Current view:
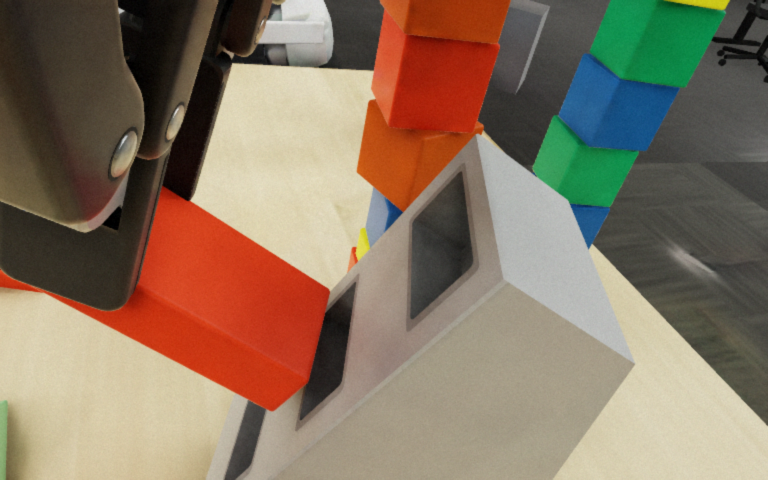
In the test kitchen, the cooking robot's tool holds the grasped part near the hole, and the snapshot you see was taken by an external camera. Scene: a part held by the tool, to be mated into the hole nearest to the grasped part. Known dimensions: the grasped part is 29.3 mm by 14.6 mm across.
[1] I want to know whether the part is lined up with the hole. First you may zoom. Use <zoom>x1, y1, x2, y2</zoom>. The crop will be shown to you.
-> <zoom>110, 130, 460, 480</zoom>
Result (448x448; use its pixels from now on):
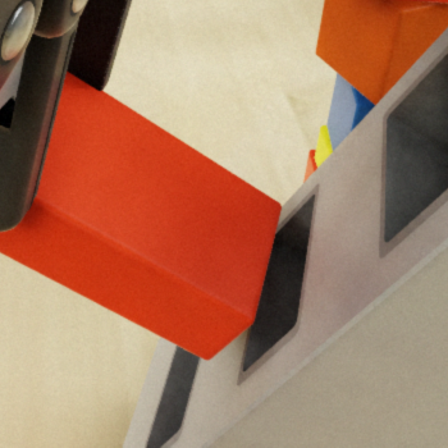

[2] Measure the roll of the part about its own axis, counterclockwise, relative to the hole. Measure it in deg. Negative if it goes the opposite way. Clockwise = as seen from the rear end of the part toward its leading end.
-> 0

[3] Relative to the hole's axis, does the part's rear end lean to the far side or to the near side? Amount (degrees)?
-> Near side, 1 degree

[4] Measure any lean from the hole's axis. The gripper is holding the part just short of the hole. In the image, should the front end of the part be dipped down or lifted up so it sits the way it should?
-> up

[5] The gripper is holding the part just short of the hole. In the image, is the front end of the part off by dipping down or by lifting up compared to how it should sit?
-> down

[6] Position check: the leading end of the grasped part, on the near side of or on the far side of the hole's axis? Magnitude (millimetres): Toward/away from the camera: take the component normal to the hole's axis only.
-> Far side, 3 mm
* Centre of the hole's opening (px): [281, 277]
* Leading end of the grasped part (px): [248, 278]
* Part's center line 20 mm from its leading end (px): [153, 223]
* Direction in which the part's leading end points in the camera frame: [0.78, 0.54, 0.32]
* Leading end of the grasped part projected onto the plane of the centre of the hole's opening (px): [268, 289]
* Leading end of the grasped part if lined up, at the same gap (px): [260, 266]
